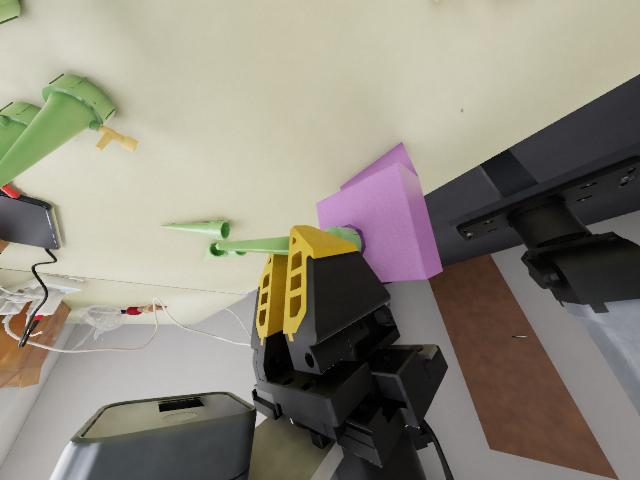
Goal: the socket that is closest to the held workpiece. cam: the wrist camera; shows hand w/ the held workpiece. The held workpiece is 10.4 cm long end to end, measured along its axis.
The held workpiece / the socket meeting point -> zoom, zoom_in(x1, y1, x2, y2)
zoom_in(180, 130, 370, 320)
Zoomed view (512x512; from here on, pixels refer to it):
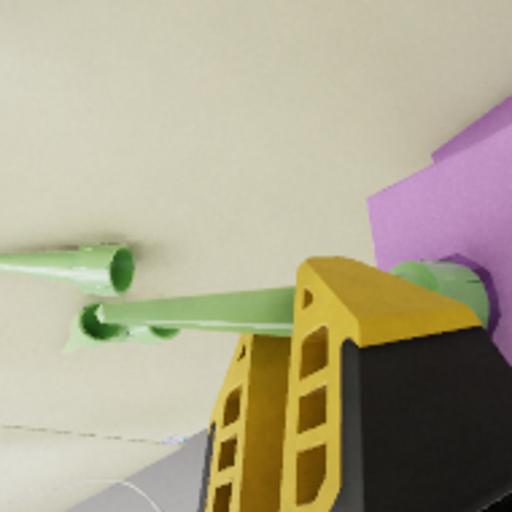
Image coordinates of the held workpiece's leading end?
(452, 309)
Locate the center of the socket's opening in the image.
(452, 308)
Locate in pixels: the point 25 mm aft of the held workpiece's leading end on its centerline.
(396, 309)
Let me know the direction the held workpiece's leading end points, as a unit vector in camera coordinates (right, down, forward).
[0.77, 0.01, 0.64]
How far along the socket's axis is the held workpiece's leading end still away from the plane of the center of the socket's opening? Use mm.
3.8 mm
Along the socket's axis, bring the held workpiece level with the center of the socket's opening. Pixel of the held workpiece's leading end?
(459, 309)
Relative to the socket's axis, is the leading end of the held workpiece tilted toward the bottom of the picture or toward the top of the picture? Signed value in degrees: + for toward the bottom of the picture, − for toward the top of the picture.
0.1
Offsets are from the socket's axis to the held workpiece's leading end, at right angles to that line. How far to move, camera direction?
2.8 mm away from the camera.
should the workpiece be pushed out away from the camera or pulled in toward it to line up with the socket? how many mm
pushed out away from the camera, 2.8 mm
